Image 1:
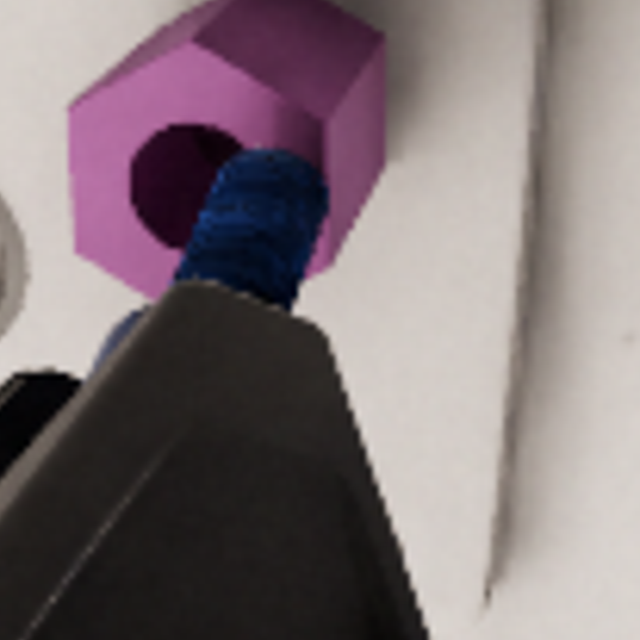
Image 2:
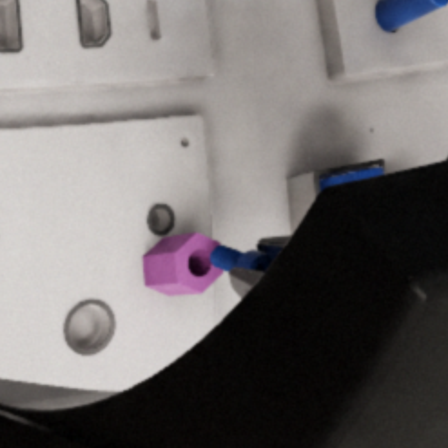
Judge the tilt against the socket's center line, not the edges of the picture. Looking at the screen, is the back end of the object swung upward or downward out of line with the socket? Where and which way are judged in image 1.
downward
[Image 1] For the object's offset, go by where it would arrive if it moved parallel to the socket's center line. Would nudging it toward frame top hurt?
Yes
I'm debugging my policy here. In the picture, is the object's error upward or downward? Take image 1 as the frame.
Upward
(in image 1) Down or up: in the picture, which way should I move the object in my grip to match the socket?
down
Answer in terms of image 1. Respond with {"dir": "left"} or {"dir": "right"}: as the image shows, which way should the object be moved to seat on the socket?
{"dir": "left"}
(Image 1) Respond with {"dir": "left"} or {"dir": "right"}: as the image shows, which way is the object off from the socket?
{"dir": "right"}
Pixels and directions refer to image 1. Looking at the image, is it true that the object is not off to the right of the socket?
No
